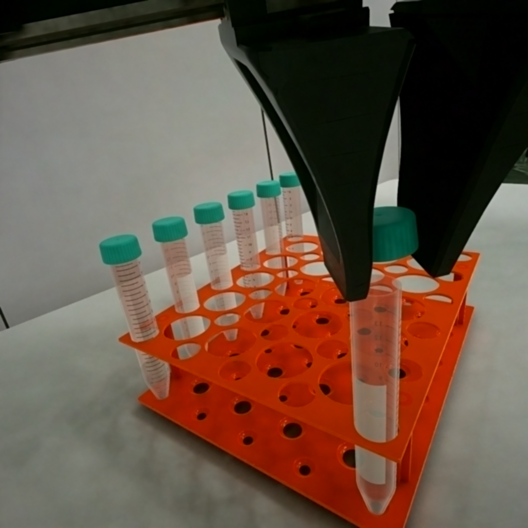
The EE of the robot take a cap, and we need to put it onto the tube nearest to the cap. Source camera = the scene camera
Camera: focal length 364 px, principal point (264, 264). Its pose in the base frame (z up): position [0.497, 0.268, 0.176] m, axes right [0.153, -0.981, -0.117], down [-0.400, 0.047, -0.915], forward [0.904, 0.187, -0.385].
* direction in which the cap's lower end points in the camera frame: [0.20, 0.90, 0.38]
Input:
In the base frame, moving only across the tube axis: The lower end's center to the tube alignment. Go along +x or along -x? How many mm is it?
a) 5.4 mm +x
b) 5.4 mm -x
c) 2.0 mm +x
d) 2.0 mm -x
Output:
c
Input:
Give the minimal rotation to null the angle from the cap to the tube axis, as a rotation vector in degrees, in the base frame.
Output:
[5, 1, 0]
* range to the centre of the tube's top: 12.6 cm
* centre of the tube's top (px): (374, 284)
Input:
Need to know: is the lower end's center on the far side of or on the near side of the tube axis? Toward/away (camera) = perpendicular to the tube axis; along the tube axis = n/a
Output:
near side
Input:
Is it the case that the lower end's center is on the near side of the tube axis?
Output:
yes
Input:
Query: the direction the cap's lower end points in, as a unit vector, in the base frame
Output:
[0.01, -0.08, -1.00]
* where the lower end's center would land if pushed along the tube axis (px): (381, 287)
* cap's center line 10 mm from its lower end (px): (379, 217)
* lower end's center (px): (381, 248)
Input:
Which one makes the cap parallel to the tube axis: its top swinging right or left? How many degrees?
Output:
right, 4.6 deg
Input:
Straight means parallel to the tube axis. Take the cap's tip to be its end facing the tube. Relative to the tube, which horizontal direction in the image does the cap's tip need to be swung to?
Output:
Left
